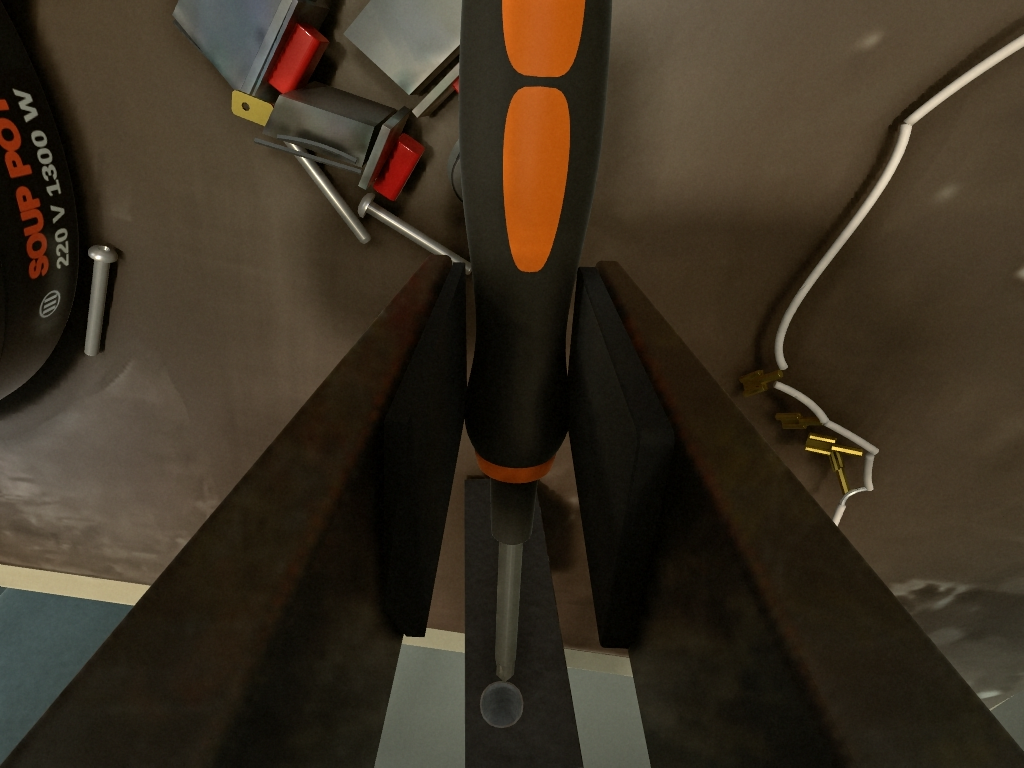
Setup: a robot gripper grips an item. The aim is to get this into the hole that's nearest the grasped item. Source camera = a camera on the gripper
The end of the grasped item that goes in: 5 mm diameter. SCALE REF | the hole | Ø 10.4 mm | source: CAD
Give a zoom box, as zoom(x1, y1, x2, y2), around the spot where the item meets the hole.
zoom(390, 570, 580, 760)
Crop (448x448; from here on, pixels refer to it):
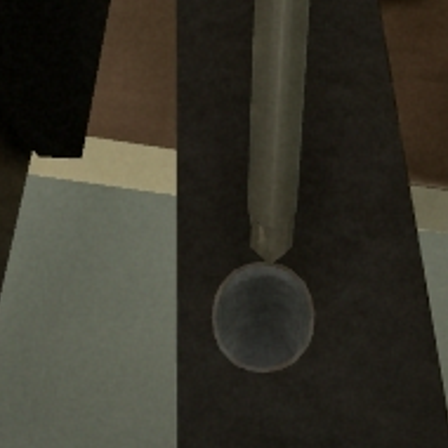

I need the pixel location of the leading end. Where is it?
(269, 259)

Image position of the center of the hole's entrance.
(263, 315)

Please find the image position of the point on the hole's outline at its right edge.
(311, 317)

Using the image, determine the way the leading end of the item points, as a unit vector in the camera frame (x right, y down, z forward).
[-0.04, 0.91, 0.42]

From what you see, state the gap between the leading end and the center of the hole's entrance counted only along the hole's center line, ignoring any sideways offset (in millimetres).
12.3

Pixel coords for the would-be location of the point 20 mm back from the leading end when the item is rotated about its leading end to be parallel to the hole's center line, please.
(274, 151)

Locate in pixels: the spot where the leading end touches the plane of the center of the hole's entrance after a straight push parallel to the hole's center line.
(267, 316)

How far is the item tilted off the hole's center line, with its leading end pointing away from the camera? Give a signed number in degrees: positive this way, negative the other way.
-9

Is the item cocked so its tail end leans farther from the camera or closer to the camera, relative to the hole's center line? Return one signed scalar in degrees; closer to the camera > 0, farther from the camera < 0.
-9
